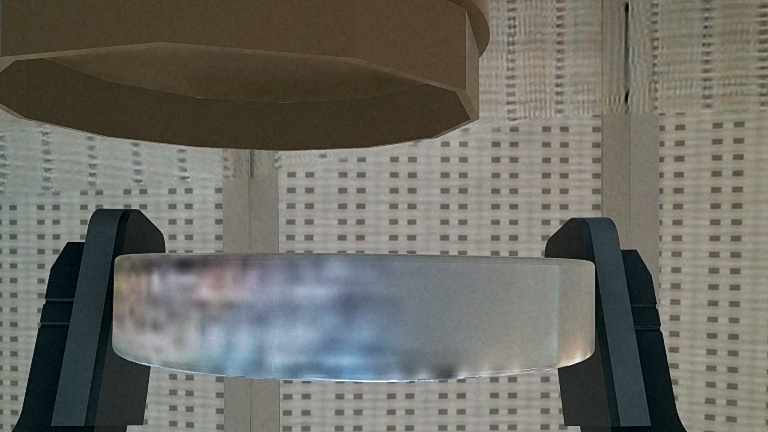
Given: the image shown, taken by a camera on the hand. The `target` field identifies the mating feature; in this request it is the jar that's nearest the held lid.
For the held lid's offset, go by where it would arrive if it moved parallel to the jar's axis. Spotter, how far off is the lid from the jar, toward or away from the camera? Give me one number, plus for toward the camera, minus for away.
-11.3 mm
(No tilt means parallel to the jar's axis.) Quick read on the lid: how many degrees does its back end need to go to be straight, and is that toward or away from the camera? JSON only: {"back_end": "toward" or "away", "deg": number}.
{"back_end": "away", "deg": 4}
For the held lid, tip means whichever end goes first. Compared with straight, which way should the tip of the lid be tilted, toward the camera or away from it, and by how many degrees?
Toward the camera, 4°
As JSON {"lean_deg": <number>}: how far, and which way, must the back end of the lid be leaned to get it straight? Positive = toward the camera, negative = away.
{"lean_deg": -4}
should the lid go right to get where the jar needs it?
no
